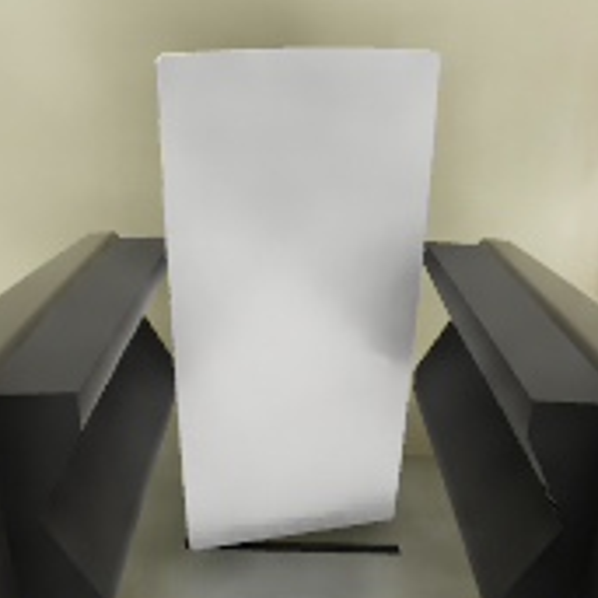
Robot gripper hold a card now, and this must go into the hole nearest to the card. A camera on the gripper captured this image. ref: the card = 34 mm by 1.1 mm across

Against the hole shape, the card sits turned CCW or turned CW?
CCW
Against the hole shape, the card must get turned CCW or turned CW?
CW
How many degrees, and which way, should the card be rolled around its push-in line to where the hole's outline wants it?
14° clockwise.
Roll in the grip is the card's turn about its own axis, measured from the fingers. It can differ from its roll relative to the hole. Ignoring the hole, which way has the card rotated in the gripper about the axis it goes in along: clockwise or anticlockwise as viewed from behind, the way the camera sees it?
anticlockwise
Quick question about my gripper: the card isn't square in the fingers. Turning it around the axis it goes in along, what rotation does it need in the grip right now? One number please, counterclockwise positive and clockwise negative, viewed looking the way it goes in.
-14°
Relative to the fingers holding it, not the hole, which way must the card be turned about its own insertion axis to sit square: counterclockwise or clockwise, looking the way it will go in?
Clockwise
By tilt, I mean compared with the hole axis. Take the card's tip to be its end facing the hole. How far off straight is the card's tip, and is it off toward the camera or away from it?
2°, away from the camera
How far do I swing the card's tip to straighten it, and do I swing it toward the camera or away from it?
2°, toward the camera
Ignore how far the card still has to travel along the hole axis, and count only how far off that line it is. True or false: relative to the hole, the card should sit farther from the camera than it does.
False
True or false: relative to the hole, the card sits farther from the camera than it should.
True
